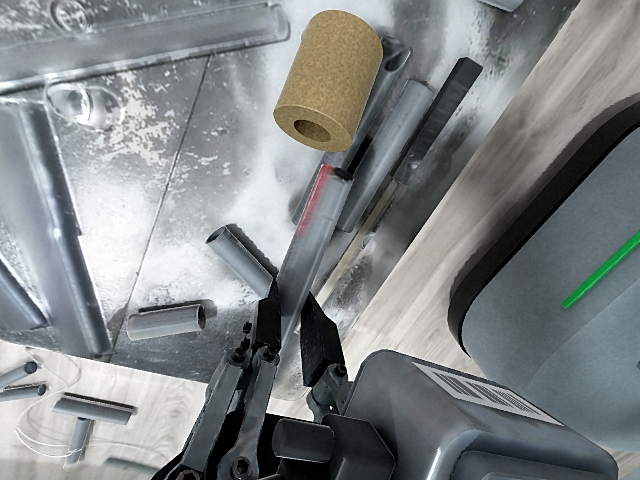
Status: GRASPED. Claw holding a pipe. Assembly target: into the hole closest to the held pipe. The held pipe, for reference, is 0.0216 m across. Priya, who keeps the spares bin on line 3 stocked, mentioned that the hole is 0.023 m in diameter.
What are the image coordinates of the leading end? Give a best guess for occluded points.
(337, 172)
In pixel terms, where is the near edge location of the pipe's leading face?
(340, 168)
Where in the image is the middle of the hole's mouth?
(312, 131)
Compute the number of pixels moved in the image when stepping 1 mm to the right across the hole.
1.7
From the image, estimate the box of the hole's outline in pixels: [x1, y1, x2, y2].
[293, 119, 330, 142]
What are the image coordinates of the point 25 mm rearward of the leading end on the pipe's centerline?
(322, 210)
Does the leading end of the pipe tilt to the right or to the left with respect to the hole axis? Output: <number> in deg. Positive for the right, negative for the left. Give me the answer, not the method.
+1
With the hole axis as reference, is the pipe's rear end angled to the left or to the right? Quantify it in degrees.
left, 1 degree
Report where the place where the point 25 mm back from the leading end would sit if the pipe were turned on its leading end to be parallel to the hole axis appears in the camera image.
(324, 210)
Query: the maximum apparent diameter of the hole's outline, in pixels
40 px
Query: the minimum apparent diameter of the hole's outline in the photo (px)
17 px
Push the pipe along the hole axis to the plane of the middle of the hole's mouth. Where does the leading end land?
(345, 150)
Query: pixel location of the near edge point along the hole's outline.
(314, 122)
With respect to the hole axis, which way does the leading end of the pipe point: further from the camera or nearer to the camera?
nearer
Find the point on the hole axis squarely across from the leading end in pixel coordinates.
(303, 154)
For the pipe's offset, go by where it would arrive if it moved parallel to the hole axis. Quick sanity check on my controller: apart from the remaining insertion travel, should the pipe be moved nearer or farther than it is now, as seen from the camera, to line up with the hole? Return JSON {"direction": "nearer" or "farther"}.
{"direction": "nearer"}
